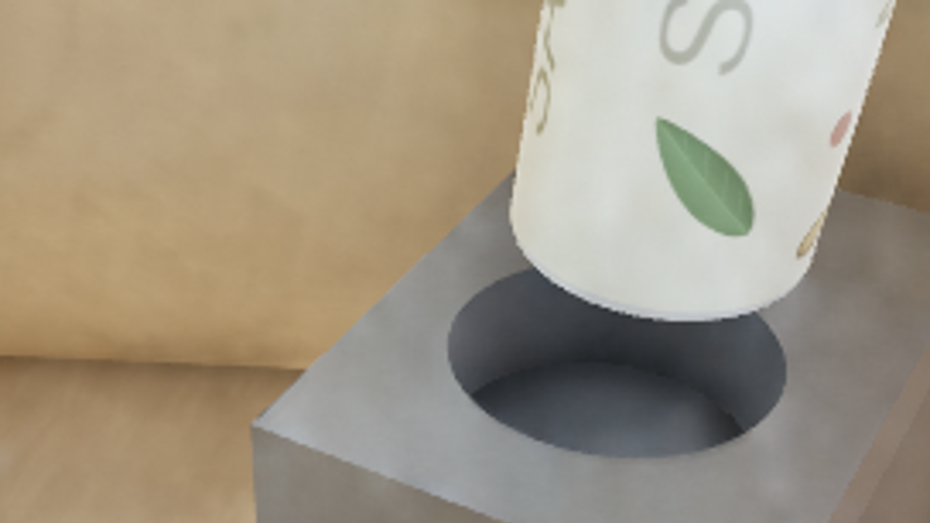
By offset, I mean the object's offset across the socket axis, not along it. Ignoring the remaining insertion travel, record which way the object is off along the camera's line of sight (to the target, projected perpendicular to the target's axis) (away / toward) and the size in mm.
Away, 13 mm
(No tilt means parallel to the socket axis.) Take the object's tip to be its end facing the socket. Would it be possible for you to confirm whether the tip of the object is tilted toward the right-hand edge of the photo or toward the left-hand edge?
It is tilted toward the left-hand edge.
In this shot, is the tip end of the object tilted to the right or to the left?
It's tilted to the left.
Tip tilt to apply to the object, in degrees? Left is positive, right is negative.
-3.1°
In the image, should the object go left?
Yes
